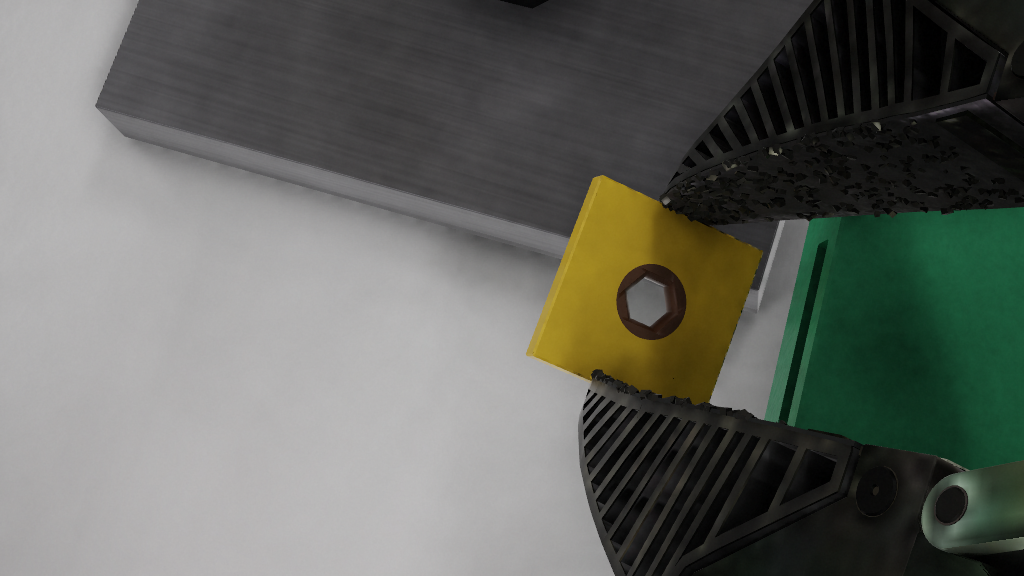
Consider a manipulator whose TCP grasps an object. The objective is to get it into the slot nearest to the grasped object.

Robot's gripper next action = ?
Swing the object's rear end 6 deg toward the bottom of the picture and 8 deg to the far side, pivoting on its leading end. Turn it 6 deg counterclockwise, as seen from its rear end. Move the object 4.0 mm toward the top of the picture and 5.5 mm to the near side. Then guide it straight in.

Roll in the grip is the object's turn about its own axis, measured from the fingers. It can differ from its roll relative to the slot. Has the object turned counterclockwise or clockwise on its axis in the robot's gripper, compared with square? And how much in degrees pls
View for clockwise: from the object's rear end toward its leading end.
1 deg clockwise

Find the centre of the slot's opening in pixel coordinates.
[802, 333]

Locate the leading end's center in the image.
[728, 338]

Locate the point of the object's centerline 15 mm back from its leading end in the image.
[641, 299]

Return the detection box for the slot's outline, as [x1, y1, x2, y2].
[776, 238, 829, 429]

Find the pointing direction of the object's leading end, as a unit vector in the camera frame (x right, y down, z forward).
[0.88, 0.39, 0.28]

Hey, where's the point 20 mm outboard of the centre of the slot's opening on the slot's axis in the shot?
[674, 292]

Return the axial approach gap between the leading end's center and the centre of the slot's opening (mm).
8.8

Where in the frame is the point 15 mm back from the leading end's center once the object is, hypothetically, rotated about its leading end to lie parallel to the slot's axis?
[633, 309]

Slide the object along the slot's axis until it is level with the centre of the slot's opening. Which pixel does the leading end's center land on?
[783, 355]
